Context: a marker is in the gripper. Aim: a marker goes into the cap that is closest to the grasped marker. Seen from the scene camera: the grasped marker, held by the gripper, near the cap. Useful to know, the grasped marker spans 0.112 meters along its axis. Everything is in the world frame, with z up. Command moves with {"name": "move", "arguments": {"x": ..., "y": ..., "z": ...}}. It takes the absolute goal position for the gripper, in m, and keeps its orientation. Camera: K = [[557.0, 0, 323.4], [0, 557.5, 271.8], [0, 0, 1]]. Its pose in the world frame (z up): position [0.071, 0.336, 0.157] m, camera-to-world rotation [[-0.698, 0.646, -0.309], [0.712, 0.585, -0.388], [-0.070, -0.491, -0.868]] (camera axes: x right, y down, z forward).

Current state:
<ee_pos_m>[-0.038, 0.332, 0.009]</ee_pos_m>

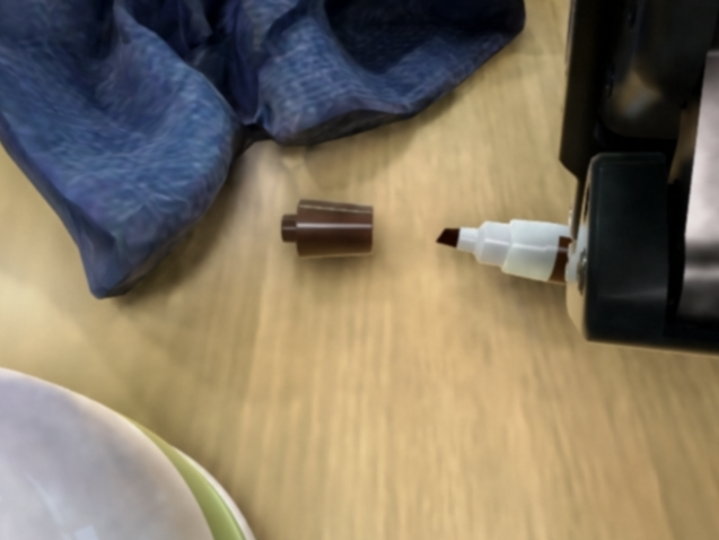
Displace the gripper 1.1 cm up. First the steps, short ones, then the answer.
Now at [-0.038, 0.332, 0.009]
Move by [0.000, 0.000, 0.011]
x: -0.038 + 0.000 = -0.038
y: 0.332 + 0.000 = 0.332
z: 0.009 + 0.011 = 0.020
So: {"name": "move", "arguments": {"x": -0.038, "y": 0.332, "z": 0.020}}
